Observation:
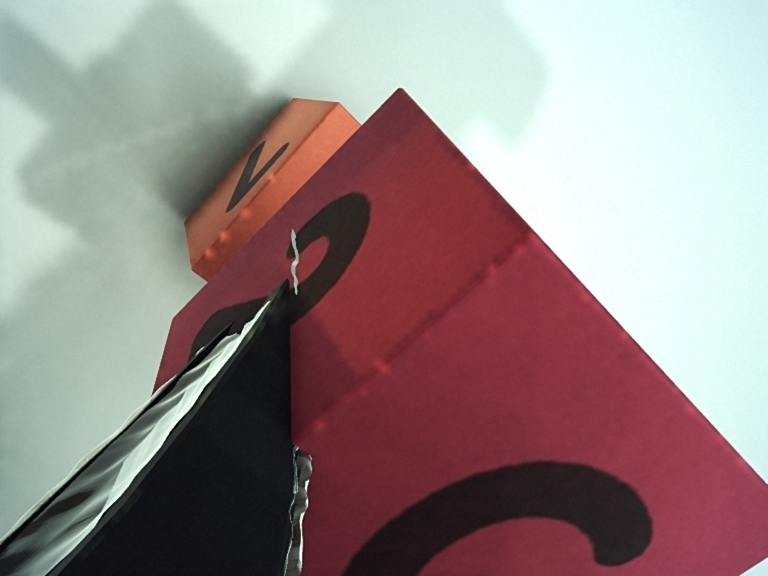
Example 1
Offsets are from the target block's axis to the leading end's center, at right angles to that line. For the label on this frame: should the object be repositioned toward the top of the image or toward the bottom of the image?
Bottom
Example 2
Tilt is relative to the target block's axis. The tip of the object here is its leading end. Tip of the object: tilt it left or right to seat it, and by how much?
Left by 10°
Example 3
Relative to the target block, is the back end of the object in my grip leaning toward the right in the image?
No
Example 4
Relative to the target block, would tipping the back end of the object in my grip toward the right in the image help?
Yes
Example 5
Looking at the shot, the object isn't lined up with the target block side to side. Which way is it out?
Left
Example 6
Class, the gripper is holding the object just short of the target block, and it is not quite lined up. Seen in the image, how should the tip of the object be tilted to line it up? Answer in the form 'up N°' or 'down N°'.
down 11°
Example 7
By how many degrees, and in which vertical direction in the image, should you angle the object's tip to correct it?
11° down
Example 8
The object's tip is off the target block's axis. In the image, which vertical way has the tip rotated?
Up
